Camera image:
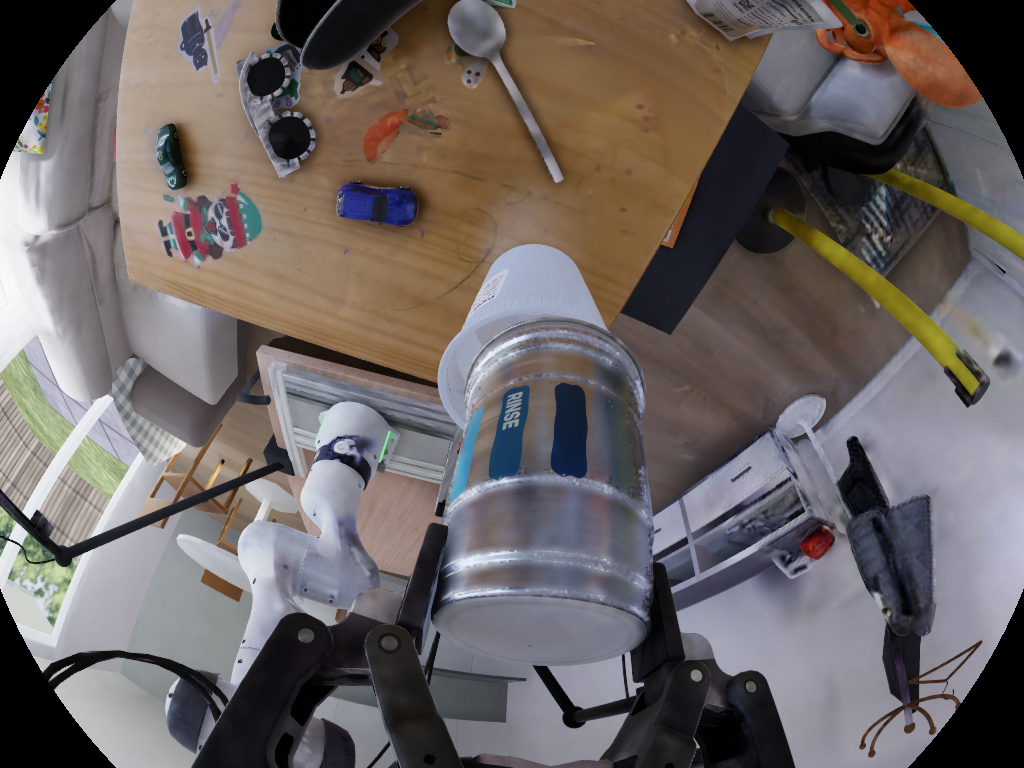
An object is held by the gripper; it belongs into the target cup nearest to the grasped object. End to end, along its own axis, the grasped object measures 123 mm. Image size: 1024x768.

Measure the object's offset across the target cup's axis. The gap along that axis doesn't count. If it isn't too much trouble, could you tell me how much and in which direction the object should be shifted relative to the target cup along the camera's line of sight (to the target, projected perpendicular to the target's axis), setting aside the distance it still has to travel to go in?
14.8 mm away from the camera
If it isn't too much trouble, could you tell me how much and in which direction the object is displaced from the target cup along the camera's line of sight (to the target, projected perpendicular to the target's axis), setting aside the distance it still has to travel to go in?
14.8 mm toward the camera
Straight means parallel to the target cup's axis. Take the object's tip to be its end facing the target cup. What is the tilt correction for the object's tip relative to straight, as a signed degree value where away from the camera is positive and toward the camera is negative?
-8°
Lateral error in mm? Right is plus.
11.0 mm
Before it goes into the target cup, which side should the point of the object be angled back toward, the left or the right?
It should be angled back toward the left.
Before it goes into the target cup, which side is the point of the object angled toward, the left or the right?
It's angled toward the right.
